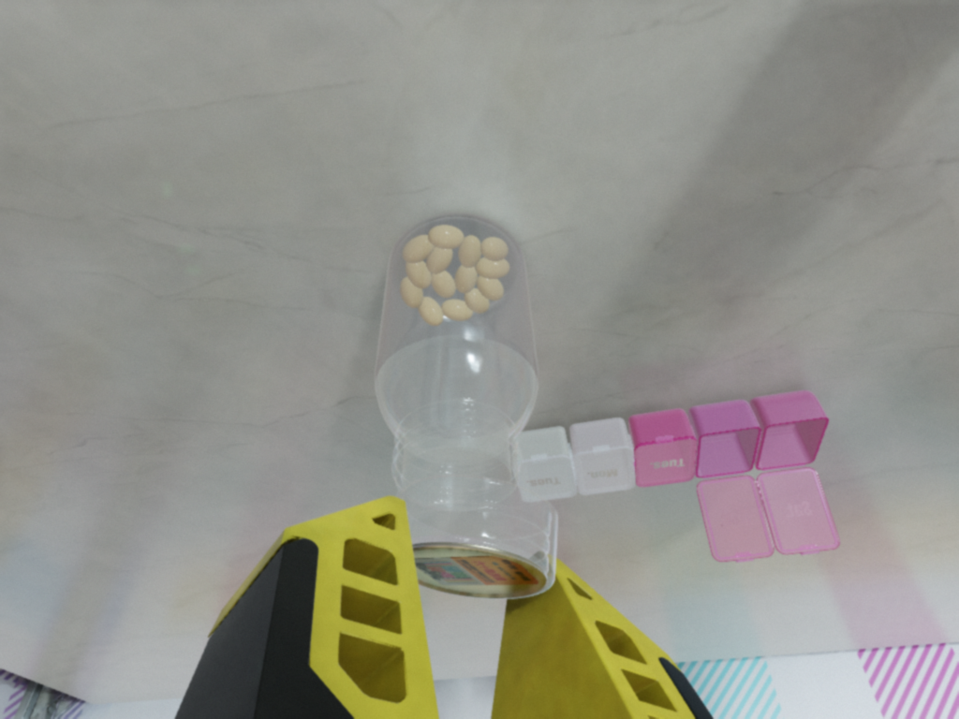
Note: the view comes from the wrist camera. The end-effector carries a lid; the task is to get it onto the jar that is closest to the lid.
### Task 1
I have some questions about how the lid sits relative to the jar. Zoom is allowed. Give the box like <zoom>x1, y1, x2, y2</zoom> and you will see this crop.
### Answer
<zoom>380, 330, 670, 620</zoom>
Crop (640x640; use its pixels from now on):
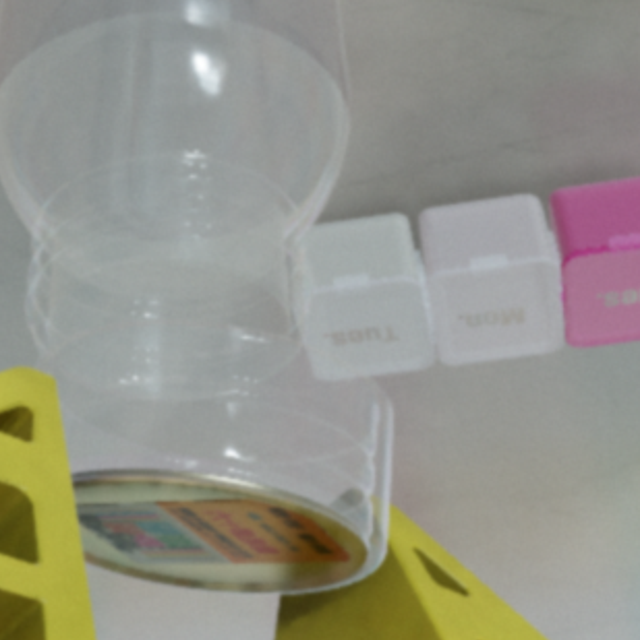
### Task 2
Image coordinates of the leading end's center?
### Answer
(212, 400)
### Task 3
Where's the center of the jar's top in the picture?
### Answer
(169, 336)
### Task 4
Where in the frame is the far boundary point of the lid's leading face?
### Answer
(212, 463)
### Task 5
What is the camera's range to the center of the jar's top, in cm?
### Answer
16.4 cm
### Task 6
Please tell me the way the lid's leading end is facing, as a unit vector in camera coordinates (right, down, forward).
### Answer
[0.12, -0.80, 0.59]
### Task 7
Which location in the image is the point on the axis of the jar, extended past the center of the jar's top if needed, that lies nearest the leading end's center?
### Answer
(169, 449)
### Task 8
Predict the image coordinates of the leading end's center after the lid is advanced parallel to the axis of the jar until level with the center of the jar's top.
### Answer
(209, 283)
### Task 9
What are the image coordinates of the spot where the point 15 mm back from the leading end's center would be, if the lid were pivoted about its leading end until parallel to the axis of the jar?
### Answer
(215, 536)
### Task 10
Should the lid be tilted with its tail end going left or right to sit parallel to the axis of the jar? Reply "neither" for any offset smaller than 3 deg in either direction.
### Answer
right
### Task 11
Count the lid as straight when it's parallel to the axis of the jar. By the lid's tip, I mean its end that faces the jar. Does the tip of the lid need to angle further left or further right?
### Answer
Further left
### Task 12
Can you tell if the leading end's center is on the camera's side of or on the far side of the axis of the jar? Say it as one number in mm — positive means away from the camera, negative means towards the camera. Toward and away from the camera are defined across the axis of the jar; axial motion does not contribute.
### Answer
-11.5
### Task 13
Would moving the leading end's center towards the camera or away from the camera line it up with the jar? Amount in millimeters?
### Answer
away, 11.5 mm
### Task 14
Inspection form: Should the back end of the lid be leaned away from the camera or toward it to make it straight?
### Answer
The back end should be leaned 6° toward the camera.
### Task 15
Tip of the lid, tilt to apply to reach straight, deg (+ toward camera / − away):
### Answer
-6°
